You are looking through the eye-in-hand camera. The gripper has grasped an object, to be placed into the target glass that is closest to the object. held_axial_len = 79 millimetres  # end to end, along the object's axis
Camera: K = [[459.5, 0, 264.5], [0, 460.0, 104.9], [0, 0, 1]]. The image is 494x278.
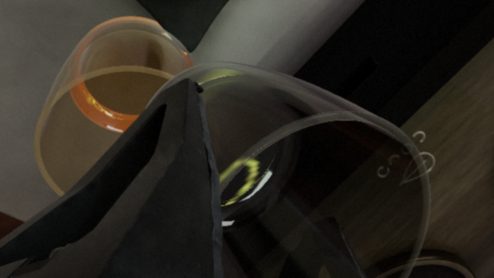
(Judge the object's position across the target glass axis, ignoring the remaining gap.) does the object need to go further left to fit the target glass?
yes
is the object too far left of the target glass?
no
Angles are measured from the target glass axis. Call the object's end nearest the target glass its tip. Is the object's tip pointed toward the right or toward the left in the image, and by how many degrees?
Toward the left, 12°
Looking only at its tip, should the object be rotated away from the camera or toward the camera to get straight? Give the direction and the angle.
Toward the camera, 9°
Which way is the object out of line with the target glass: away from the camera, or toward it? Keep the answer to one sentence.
It is out of line toward the camera.
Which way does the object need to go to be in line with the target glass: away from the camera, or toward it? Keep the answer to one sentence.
It needs to go away from the camera.
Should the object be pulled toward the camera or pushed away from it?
pushed
